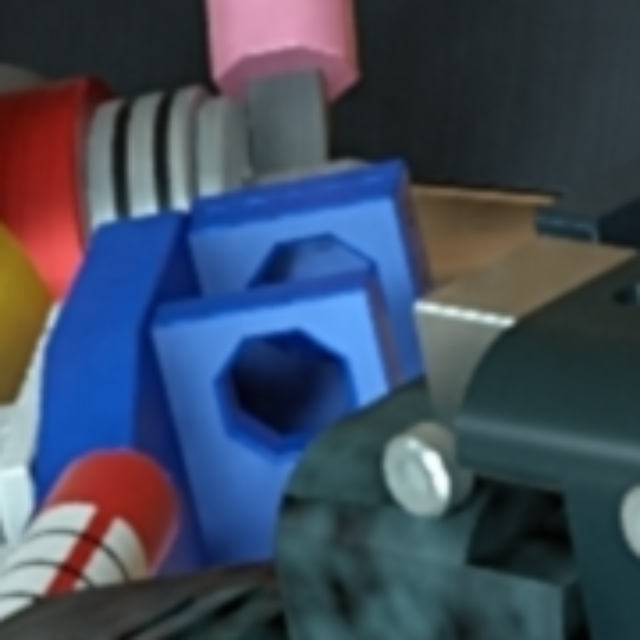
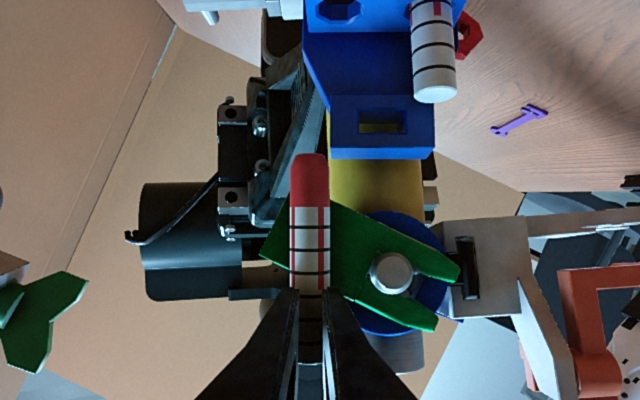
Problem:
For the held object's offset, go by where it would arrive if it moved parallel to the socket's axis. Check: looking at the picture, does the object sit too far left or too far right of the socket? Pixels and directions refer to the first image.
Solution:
Too far left
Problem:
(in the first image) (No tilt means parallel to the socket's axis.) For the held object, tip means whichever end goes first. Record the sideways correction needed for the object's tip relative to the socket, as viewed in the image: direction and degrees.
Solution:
Left, 6°
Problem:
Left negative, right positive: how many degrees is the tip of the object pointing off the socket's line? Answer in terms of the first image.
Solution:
6°
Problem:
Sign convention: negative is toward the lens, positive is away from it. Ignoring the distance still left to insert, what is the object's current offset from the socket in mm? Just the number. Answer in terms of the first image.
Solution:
-2.9
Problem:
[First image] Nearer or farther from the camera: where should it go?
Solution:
farther
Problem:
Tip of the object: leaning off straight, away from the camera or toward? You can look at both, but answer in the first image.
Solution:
Toward
